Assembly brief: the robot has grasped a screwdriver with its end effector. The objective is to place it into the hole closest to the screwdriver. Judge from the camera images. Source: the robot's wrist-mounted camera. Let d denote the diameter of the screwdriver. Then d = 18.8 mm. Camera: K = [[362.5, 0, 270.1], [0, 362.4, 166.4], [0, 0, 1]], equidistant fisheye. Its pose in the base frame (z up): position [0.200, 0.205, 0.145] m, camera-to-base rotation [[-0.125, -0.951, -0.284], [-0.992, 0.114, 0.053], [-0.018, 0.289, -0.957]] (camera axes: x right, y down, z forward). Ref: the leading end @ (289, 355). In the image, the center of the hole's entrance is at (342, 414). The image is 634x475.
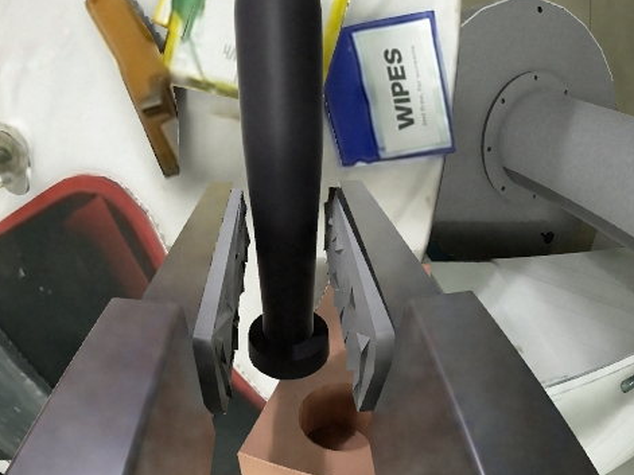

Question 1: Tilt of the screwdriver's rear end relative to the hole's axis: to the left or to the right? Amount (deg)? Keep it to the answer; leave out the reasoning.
left, 1°
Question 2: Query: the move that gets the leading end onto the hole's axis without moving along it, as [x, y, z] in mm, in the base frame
[-1.4, -14.2, 4.4]
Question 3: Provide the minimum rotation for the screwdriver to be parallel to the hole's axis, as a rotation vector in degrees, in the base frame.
[0, 1, -1]
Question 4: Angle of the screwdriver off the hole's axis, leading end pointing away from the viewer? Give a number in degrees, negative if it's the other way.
1
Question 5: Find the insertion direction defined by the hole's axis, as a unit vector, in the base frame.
[-1.00, 0.10, 0.00]
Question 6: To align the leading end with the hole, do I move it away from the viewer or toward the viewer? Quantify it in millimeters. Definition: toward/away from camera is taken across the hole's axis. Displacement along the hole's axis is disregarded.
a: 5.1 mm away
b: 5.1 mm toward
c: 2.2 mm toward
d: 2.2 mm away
c
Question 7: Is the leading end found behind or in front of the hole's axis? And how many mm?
behind, 2.2 mm
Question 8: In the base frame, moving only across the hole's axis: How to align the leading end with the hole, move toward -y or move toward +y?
-y
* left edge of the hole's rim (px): (298, 412)
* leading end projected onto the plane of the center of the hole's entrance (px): (288, 405)
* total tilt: 2°
